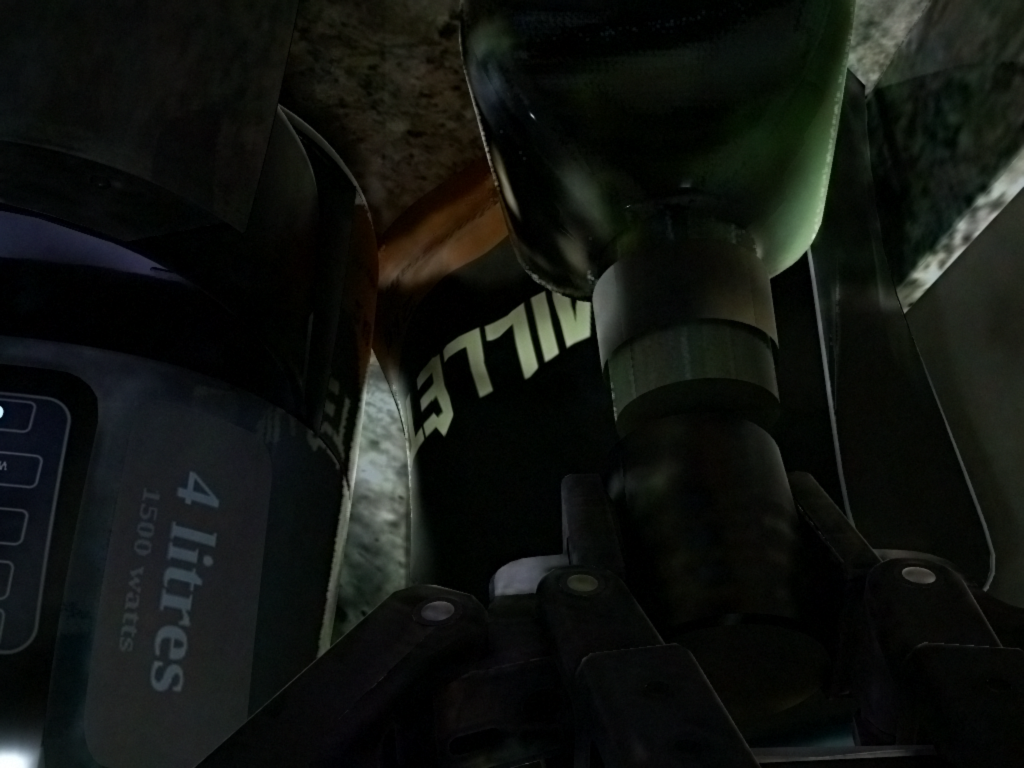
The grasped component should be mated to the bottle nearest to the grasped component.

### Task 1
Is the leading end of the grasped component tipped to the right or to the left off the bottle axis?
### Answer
Left
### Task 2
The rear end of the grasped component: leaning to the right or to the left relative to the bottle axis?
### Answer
Right
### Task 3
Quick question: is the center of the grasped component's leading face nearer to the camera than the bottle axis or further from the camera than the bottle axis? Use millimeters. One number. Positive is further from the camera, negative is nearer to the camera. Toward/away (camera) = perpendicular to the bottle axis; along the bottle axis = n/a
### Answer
6
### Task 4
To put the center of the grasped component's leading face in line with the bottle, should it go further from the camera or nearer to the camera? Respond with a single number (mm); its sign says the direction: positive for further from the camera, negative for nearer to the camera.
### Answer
-6
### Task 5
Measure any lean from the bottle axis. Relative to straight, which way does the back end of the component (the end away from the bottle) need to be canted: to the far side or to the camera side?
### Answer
Far side
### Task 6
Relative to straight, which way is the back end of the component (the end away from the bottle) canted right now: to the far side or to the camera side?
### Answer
Camera side
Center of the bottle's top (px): (697, 420)
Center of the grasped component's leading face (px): (689, 474)
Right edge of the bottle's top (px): (781, 409)
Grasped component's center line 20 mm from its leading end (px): (708, 574)
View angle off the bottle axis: 62.0°
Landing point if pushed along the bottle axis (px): (684, 436)
